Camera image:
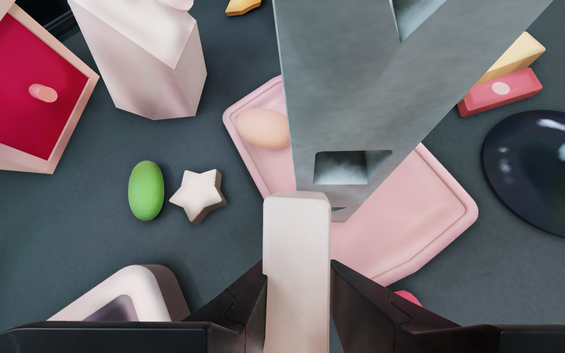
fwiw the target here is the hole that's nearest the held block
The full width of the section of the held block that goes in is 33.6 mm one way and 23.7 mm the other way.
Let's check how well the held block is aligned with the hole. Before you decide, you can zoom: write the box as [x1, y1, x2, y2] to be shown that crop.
[160, 43, 470, 353]
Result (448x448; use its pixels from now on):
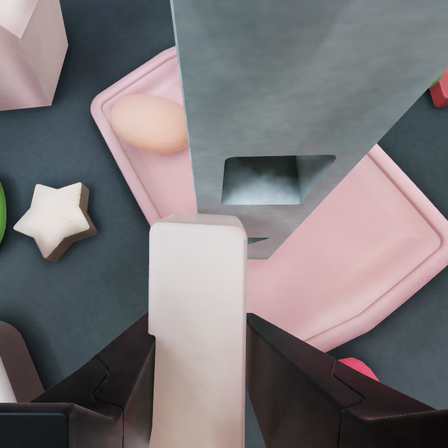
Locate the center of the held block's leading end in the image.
(201, 216)
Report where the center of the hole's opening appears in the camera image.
(268, 184)
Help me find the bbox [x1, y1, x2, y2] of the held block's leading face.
[148, 211, 245, 224]
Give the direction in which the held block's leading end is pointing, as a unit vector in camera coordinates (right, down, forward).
[0.02, -1.00, -0.02]
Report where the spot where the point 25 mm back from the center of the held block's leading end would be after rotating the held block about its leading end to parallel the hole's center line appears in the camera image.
(200, 310)
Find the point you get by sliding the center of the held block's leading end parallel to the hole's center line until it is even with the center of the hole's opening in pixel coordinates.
(201, 190)
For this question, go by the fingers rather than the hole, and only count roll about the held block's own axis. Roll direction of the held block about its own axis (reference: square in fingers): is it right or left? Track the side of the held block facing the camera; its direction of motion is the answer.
Left
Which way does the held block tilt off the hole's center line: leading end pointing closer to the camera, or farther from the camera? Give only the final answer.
Closer
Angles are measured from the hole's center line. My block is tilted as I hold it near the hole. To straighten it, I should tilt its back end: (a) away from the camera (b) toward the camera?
b
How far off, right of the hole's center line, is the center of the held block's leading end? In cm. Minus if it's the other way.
-1.85
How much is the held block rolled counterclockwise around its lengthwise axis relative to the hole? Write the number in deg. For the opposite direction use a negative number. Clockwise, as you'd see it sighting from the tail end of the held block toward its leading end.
2
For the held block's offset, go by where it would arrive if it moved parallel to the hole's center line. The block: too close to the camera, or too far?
Too far
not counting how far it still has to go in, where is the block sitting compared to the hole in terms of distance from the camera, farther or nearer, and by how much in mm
farther, 3.4 mm
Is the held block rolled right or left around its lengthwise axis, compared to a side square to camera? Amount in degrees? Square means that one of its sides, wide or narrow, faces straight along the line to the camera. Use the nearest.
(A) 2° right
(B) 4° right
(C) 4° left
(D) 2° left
C
